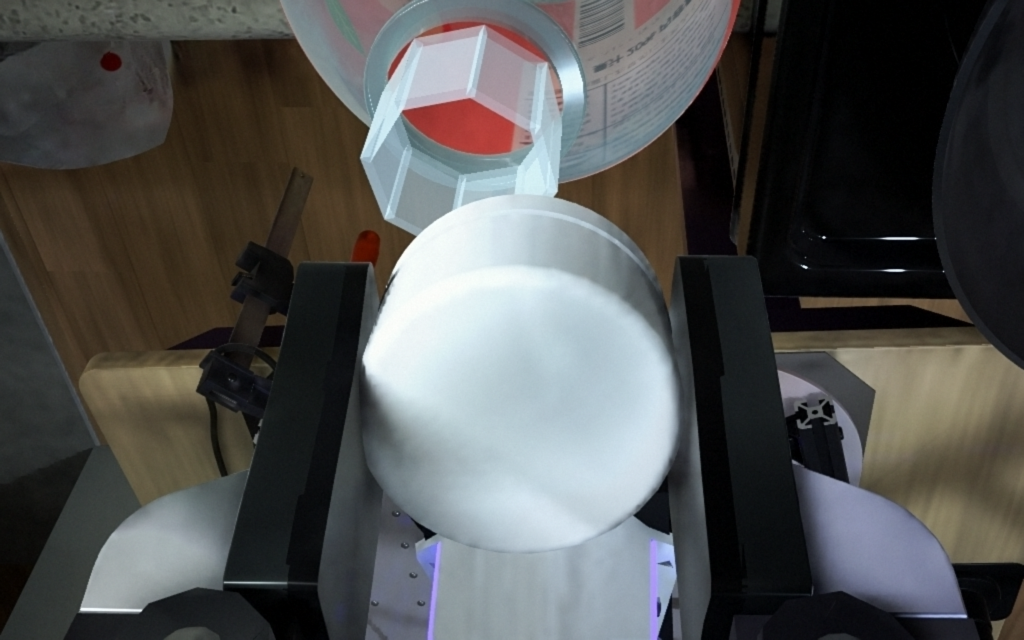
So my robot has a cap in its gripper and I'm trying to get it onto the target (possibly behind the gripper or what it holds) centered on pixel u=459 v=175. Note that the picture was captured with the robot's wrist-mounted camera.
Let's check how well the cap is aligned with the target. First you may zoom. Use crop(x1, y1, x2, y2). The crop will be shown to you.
crop(230, 0, 810, 580)
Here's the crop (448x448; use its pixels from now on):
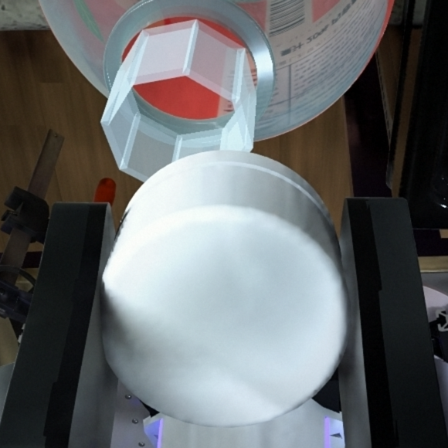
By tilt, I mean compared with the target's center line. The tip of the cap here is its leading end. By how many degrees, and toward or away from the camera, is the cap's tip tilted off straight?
17.7 degrees, away from the camera.
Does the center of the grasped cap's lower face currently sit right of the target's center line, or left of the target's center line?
right
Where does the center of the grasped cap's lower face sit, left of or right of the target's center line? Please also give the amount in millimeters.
10.2 mm right
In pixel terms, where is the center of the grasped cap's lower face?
(226, 255)
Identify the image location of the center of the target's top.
(177, 135)
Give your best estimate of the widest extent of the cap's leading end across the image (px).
221
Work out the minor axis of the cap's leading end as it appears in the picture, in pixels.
199
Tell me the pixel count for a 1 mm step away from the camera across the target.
5.0
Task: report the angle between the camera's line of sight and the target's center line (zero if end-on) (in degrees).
34.3
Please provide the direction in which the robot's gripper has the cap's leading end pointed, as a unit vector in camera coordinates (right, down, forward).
[0.05, -0.41, 0.91]
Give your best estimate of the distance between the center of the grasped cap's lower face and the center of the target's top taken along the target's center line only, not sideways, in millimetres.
28.9
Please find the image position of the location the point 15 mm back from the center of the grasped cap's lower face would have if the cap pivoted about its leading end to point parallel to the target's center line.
(219, 334)
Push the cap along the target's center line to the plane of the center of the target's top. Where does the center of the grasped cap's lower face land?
(237, 140)
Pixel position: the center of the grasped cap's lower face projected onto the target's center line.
(154, 249)
